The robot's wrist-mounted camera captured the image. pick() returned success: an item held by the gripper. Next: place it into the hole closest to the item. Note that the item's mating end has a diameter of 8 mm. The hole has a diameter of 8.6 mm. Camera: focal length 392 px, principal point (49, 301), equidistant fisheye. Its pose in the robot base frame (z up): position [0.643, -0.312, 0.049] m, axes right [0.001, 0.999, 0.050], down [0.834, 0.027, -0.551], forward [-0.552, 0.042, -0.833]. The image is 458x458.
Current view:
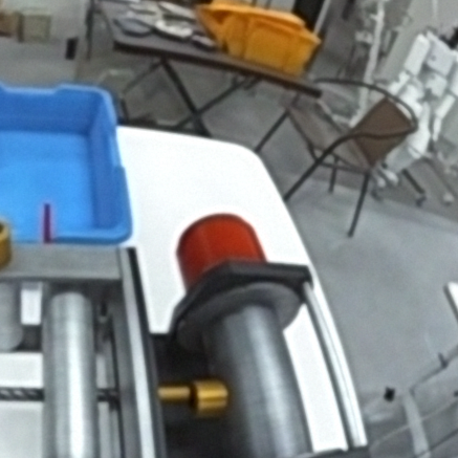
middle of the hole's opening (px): (191, 399)
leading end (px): (187, 393)
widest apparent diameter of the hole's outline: 17 px
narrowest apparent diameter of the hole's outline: 7 px
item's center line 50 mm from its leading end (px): (100, 395)
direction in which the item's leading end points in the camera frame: [1.00, 0.04, 0.09]
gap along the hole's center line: 1.0 mm
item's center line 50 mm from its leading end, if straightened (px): (99, 395)
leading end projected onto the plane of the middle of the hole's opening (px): (188, 393)
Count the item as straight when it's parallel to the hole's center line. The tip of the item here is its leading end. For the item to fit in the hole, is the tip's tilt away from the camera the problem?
Yes
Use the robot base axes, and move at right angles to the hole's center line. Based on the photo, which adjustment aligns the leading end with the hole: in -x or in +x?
+x
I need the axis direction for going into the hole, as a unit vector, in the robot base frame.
[0.00, 1.00, 0.01]
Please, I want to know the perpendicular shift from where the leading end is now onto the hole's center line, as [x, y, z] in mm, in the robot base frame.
[4.9, 0.0, 2.8]
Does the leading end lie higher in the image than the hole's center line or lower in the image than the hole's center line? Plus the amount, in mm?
higher, 3.7 mm
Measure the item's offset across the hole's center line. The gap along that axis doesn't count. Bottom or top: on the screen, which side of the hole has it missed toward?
top
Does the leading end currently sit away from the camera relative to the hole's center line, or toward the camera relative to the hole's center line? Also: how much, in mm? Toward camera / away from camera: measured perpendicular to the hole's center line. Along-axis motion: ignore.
away, 4.3 mm
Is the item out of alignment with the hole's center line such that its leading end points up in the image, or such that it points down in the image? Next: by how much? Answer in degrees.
0°
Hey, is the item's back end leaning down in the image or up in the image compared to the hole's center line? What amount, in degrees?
0°
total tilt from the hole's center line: 3°
